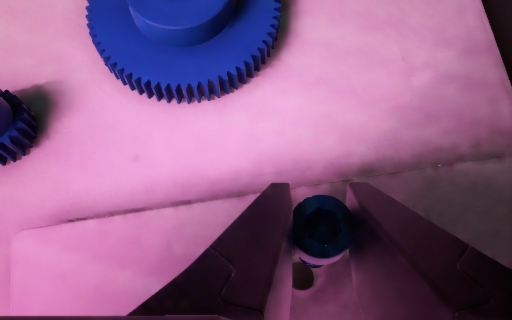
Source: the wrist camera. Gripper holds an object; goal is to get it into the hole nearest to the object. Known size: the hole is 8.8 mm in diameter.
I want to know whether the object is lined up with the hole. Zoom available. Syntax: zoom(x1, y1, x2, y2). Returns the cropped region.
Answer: zoom(250, 200, 370, 320)
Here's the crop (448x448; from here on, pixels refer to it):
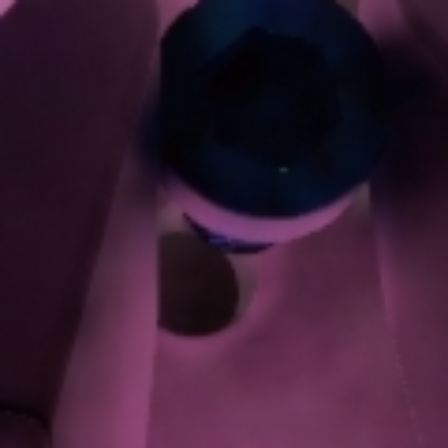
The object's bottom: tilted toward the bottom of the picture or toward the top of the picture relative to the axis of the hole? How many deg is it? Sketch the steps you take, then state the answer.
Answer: Bottom at (239, 191)
20 mm back along its center line: (259, 128)
If it were straight, that would be at (272, 133)
The difference has a component of 5.1 px toward the top of the picture
At about 17.92 px/mm, that's 5.1 / 17.92 = 0.3 mm
Its upper end leans asin(0.3 / 20) = 1° that way, so its bottom points toward the bottom of the picture
Final answer: 1° down
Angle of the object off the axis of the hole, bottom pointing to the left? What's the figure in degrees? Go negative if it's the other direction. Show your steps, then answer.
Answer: Bottom at (239, 191)
20 mm back along its center line: (259, 128)
If it were straight, that would be at (272, 133)
The difference has a component of 13.2 px to the left
At about 18.08 px/mm, that's 13.2 / 18.08 = 0.7 mm
Its upper end leans asin(0.7 / 20) = 2° that way, so its bottom points to the right
Final answer: -2
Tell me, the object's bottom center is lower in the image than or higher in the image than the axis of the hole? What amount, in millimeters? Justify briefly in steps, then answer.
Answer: Bottom at (239, 191), hole at (192, 268)
Gap along the axis ≈ 9.3 mm
Pushed straight in, it lands at (227, 213)
Its miss has a component of 55.9 px toward the top of the picture
Scale that way ≈ 14.59 px/mm
Offset = 55.9 / 14.59 = 3.8 mm
Final answer: 3.8 mm higher
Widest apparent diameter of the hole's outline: 132 px
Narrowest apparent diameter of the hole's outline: 126 px
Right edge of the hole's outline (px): (257, 268)
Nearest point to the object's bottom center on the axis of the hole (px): (202, 251)
